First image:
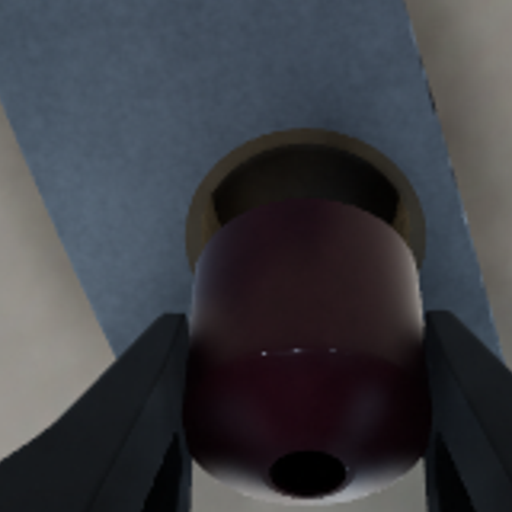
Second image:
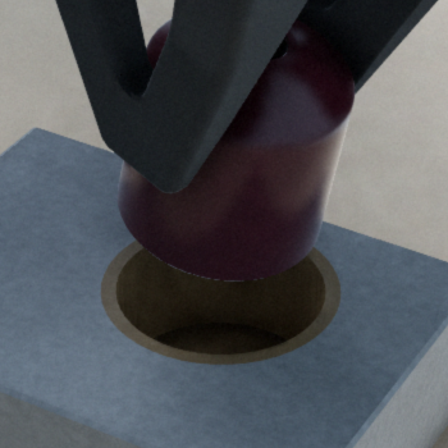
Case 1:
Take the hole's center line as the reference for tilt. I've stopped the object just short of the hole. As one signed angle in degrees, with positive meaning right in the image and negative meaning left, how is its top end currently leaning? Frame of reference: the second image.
9°
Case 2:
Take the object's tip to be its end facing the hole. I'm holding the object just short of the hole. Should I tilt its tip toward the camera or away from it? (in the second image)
Toward the camera.
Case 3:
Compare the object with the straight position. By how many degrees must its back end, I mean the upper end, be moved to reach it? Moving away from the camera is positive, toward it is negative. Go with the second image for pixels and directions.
+9°
